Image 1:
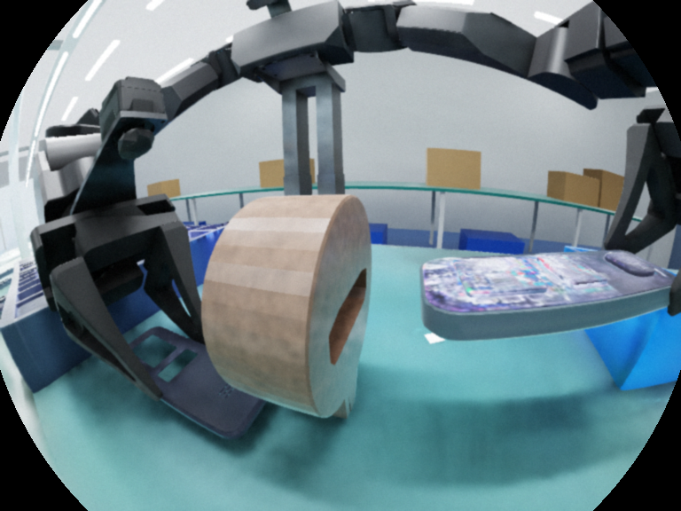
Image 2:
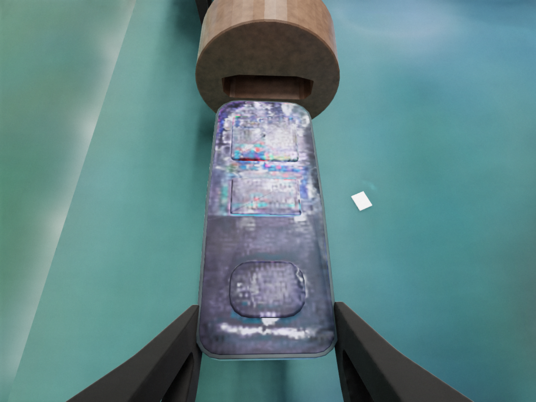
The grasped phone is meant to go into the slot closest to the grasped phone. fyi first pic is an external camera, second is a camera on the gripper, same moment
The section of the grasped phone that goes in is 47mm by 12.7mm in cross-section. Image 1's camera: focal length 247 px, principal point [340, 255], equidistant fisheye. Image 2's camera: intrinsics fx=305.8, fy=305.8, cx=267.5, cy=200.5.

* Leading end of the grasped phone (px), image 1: [420, 291]
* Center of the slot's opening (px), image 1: [352, 308]
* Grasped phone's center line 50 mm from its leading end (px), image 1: [552, 284]
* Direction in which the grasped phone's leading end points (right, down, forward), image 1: [-0.96, 0.04, 0.29]
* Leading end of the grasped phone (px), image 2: [263, 107]
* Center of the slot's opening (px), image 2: [267, 87]
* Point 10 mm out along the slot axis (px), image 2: [267, 100]
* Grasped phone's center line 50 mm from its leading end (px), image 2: [264, 188]
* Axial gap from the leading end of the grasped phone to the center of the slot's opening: 24.0 mm
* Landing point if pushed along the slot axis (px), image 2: [264, 72]
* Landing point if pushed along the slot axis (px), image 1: [350, 285]

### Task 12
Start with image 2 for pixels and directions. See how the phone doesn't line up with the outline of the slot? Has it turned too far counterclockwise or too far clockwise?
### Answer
clockwise

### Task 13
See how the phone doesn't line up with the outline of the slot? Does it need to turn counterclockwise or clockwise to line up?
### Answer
counterclockwise

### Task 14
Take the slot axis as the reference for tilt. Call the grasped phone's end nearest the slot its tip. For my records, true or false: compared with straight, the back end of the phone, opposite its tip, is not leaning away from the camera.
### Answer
True

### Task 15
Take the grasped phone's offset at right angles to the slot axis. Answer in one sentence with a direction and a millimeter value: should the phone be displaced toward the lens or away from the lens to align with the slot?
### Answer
It should be displaced 10.5 mm away from the lens.

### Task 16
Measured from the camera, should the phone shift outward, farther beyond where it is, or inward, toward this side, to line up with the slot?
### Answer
Outward

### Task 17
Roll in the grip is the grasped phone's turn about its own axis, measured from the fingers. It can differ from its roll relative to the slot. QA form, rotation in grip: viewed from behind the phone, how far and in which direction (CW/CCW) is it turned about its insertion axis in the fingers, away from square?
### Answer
5° CW

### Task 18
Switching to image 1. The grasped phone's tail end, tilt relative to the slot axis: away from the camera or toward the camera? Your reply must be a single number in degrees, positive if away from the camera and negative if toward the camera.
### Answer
-2

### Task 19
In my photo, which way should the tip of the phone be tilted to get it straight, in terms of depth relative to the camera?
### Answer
Toward the camera

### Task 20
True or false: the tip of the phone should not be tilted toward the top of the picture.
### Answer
False

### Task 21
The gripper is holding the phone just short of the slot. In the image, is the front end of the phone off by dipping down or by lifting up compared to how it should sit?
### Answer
down
